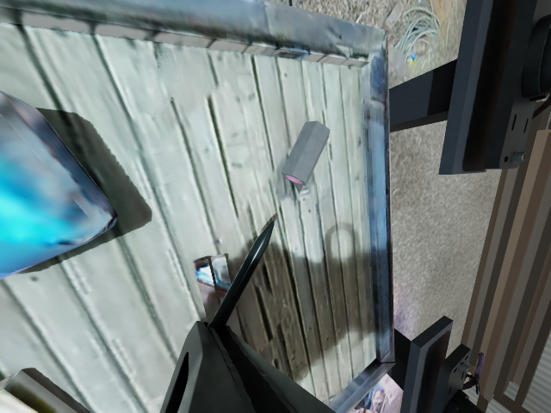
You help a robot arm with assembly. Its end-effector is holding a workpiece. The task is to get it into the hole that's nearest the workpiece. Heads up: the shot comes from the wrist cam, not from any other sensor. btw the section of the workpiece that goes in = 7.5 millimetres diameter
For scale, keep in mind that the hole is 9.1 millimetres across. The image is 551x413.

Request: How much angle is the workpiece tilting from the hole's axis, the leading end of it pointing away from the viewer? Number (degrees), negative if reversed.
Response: 5
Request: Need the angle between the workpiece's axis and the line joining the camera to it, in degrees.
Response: 88°
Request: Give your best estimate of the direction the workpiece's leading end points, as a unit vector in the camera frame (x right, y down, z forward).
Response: [0.48, -0.87, 0.11]
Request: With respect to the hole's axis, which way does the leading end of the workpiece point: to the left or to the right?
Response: Right
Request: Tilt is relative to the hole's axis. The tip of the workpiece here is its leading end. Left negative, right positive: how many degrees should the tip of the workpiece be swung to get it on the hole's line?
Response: -3°
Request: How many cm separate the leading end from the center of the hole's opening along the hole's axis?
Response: 2.62 cm
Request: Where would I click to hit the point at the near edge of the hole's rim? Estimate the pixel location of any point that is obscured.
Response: (294, 177)
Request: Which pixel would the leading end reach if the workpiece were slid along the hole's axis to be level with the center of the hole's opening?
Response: (293, 178)
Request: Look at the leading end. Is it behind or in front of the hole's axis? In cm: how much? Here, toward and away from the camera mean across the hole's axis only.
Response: Unclear from this view: somewhere between 0.90 cm in front and 0.20 cm behind. A closer look or another angle would help.
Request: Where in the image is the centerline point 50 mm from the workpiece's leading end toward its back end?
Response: (229, 302)
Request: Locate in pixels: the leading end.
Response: (274, 219)
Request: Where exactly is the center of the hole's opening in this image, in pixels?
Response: (293, 179)
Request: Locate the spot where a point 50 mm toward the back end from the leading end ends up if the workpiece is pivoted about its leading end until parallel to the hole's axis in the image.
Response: (235, 300)
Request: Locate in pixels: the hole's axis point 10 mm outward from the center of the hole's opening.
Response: (286, 194)
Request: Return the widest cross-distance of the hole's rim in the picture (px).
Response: 16 px
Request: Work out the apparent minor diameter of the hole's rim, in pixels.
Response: 4 px
